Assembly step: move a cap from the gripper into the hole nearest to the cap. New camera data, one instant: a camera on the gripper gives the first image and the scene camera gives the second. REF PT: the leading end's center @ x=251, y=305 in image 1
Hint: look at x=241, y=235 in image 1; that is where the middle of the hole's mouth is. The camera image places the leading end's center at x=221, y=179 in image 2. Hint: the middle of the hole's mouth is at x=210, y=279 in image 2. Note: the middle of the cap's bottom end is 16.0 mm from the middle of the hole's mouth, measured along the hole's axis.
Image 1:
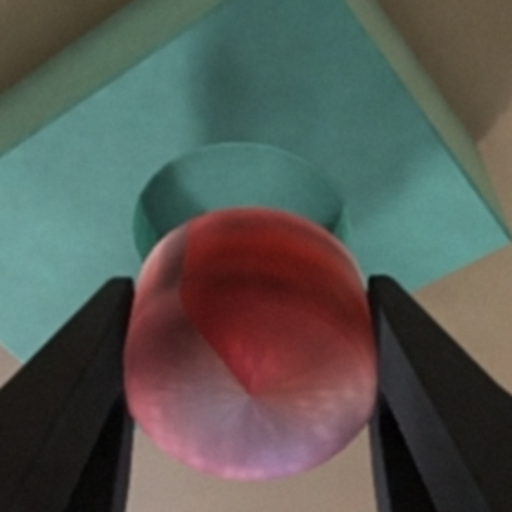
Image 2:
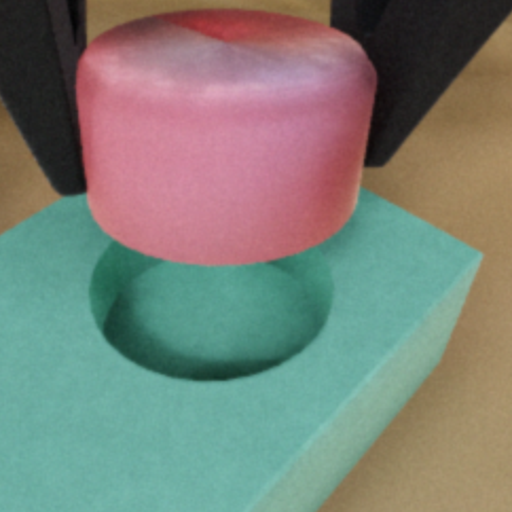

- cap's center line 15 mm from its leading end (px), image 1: x=251, y=383
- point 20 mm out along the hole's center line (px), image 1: x=239, y=327

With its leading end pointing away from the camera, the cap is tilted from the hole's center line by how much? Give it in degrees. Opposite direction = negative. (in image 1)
4
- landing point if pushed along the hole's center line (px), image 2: x=222, y=276
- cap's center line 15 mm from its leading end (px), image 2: x=225, y=60
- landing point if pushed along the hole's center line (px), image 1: x=252, y=234
